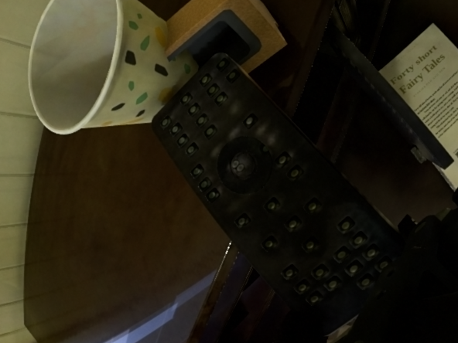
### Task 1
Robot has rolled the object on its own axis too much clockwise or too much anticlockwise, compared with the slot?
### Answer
clockwise
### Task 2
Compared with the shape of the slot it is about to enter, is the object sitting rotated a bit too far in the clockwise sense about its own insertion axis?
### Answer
Yes
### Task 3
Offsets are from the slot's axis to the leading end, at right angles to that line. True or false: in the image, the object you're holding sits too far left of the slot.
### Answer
True
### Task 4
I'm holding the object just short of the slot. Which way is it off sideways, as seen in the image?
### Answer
Left.
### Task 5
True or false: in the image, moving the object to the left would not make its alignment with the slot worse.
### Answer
False
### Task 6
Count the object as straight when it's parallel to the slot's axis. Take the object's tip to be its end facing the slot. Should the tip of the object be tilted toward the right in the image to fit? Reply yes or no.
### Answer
yes
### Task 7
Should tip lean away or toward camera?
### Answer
away
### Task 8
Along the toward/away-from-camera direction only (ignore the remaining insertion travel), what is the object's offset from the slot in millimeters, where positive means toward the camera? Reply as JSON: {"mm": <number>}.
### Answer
{"mm": -4.8}
